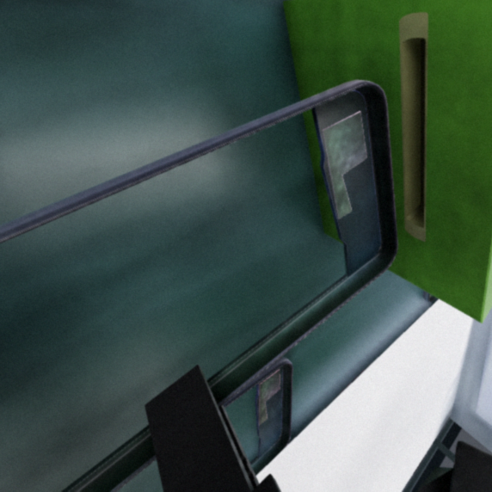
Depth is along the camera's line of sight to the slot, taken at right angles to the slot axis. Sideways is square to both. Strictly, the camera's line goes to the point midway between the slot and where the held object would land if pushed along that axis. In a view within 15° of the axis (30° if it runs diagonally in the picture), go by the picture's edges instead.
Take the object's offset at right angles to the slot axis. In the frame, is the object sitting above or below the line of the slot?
Below
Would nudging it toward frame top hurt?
No
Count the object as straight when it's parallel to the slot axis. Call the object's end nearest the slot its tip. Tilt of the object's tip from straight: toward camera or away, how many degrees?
Toward, 8.6°
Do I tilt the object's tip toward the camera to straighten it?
No.
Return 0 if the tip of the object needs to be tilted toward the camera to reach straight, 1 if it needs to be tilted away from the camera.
1
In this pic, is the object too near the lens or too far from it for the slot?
Too far
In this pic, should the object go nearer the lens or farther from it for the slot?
Nearer
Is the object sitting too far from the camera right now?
Yes
